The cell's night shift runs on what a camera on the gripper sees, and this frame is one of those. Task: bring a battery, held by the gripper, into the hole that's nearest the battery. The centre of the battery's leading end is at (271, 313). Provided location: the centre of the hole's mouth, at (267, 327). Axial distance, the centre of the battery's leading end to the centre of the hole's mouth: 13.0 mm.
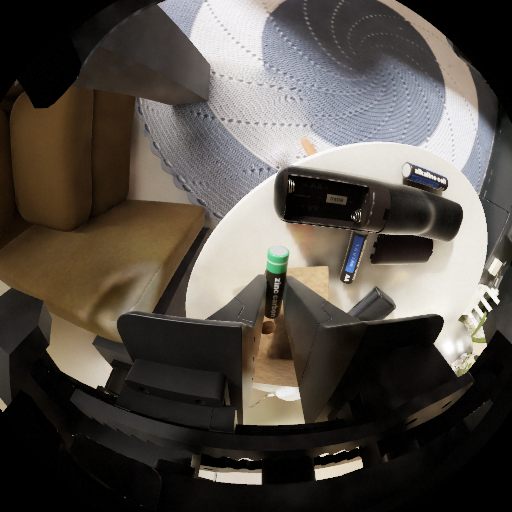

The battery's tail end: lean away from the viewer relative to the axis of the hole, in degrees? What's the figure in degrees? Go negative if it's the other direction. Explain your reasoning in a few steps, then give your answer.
Leading end at (271, 313)
30 mm back along its center line: (276, 274)
If it were straight, that would be at (260, 274)
The difference has a component of 2.7 px toward the viewer
At about 1.19 px/mm, that's 2.7 / 1.19 = 2.3 mm
Its tail end leans asin(2.3 / 30) = 4° that way, so its leading end points away from the viewer
So: -4
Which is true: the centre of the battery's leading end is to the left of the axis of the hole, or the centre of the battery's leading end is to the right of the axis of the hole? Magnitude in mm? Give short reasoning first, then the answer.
Leading end at (271, 313), hole at (267, 327)
Gap along the axis ≈ 13.0 mm
Pushed straight in, it lands at (274, 327)
Its miss has a component of 7.3 px to the right
Scale that way ≈ 1.57 px/mm
Offset = 7.3 / 1.57 = 4.6 mm
So: 4.6 mm right
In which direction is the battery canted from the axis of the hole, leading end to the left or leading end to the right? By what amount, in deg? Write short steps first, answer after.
Leading end at (271, 313)
30 mm back along its center line: (276, 274)
If it were straight, that would be at (260, 274)
The difference has a component of 14.6 px to the right
At about 2.0 px/mm, that's 14.6 / 2.0 = 7.3 mm
Its tail end leans asin(7.3 / 30) = 14° that way, so its leading end points to the left
So: 14 deg left
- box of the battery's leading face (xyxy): [262, 307, 279, 320]
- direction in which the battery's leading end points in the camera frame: [-0.03, 0.83, 0.55]
